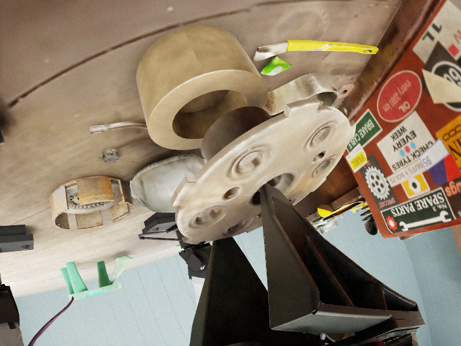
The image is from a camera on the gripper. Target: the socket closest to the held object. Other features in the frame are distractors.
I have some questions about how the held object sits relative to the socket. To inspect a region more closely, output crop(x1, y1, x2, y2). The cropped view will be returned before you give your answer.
crop(130, 40, 340, 250)
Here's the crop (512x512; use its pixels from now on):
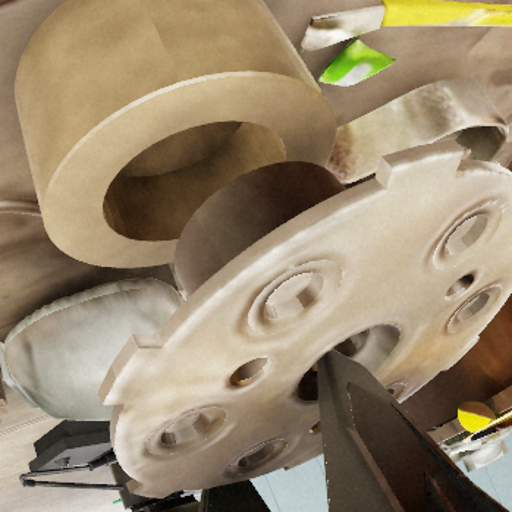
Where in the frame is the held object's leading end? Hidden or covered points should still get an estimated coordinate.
[261, 234]
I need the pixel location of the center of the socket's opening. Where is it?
[196, 187]
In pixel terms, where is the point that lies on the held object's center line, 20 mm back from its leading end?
[300, 291]
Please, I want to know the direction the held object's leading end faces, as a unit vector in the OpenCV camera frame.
[-0.44, -0.75, 0.49]
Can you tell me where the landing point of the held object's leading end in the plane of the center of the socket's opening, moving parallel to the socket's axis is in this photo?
[232, 171]
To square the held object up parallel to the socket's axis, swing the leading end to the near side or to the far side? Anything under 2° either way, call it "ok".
near side
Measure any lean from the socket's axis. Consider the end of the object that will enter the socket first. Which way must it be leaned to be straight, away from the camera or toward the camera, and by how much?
Toward the camera, 11.8°
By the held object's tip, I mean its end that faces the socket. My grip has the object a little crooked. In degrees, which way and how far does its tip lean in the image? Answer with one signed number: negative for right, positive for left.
7.8°
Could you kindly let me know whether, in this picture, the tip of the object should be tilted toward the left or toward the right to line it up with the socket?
The tip should be tilted toward the right.
